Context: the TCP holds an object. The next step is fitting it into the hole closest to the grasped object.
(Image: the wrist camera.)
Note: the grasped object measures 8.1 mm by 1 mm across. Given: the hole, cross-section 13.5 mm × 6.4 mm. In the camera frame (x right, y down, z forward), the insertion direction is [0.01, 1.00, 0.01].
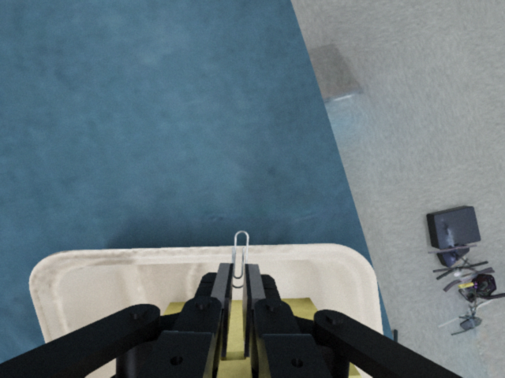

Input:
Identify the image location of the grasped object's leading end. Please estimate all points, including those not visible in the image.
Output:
(237, 288)
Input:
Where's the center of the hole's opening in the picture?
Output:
(233, 355)
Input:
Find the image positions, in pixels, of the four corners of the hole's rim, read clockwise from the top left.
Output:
(220, 352), (246, 351), (246, 359), (219, 360)
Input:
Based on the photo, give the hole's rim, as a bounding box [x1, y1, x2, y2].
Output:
[219, 351, 246, 360]
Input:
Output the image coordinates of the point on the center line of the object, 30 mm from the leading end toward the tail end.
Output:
(241, 230)
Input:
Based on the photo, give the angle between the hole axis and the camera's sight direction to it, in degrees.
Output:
56°
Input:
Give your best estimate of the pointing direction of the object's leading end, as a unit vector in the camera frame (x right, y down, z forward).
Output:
[-0.06, 0.99, 0.13]
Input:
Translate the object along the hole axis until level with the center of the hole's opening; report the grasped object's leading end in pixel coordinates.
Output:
(238, 356)
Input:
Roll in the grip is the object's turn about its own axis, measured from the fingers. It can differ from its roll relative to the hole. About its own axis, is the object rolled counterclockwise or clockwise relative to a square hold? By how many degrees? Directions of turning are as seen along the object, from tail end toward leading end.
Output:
counterclockwise, 6°
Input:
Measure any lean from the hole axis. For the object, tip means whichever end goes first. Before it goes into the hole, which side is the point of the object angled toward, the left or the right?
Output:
It's angled toward the left.
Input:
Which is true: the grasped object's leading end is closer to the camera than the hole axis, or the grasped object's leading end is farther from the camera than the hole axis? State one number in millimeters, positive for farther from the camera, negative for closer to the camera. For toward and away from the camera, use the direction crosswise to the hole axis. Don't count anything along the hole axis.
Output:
0
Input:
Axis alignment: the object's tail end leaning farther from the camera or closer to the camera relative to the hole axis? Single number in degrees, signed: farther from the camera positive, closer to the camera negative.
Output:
-7
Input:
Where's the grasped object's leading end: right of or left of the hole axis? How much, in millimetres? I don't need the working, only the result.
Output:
right, 3 mm
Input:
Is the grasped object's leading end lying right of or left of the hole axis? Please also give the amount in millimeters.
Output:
right, 3 mm
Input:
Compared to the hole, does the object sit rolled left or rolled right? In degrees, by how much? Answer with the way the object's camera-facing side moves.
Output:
right, 5°
